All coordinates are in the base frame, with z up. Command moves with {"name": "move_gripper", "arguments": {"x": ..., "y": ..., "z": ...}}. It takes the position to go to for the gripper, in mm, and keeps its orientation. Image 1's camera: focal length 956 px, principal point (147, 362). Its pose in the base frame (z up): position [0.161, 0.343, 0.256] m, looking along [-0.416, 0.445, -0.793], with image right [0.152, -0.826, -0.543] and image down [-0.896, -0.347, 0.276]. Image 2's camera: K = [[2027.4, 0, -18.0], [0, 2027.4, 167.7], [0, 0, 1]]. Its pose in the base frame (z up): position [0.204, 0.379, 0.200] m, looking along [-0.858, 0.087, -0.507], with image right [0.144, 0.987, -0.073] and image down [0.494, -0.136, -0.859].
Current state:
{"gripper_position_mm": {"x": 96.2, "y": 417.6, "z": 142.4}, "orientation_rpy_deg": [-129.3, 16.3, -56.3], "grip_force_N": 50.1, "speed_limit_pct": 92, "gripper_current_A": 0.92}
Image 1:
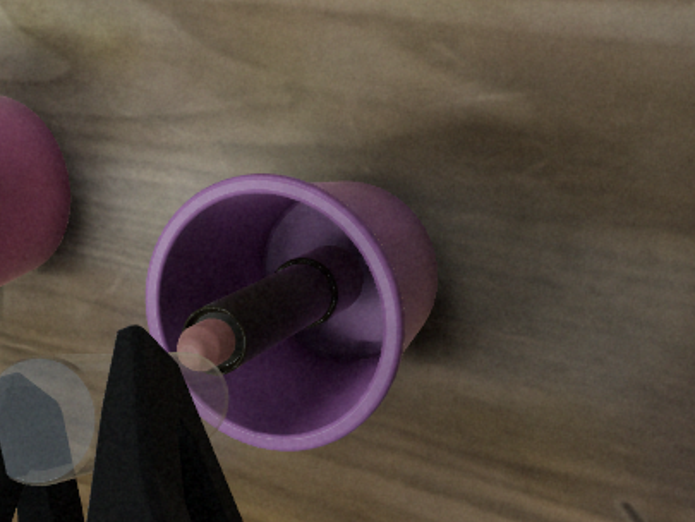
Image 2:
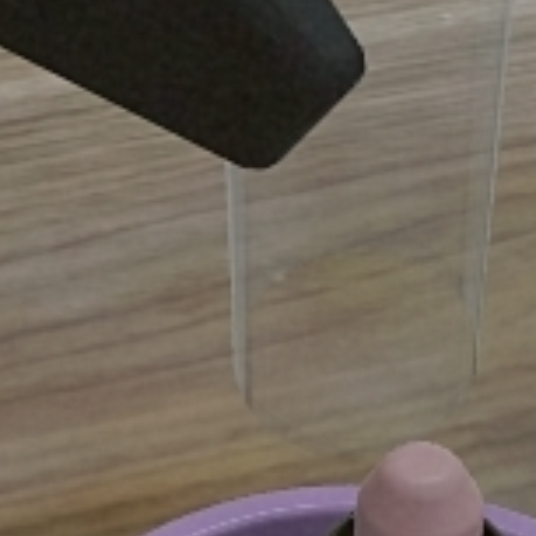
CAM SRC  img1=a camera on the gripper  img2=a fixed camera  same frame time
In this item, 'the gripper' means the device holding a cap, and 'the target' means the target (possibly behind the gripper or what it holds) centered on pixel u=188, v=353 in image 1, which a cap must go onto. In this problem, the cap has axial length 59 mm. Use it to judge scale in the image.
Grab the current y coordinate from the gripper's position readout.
417.6 mm
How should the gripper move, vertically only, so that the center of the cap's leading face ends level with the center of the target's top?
{"name": "move_gripper", "arguments": {"x": 96.2, "y": 417.6, "z": 135.8}}
